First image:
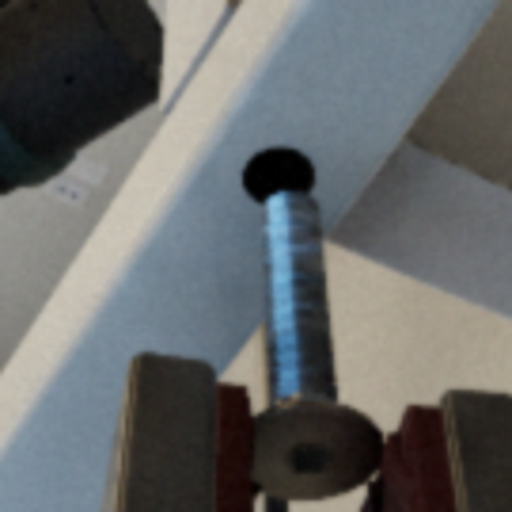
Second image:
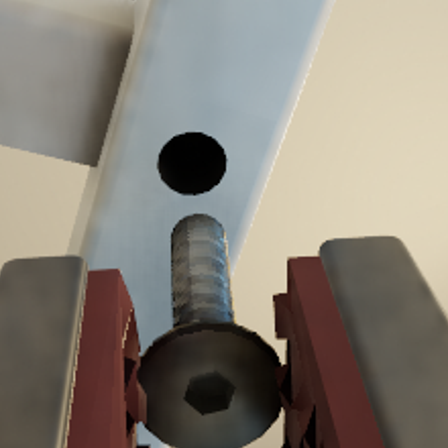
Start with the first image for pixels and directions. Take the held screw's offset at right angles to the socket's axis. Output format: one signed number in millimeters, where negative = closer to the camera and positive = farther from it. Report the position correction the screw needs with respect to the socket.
2.6

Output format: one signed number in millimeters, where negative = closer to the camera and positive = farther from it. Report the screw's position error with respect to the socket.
-2.6

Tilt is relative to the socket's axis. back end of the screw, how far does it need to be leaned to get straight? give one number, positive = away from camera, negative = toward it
-5.9°

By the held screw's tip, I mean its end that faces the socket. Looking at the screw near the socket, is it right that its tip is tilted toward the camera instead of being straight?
Yes

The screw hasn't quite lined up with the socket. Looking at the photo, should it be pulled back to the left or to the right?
It should be pulled back to the left.

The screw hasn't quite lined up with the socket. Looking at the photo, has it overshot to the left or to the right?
It has overshot to the right.

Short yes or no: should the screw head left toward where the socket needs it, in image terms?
Yes
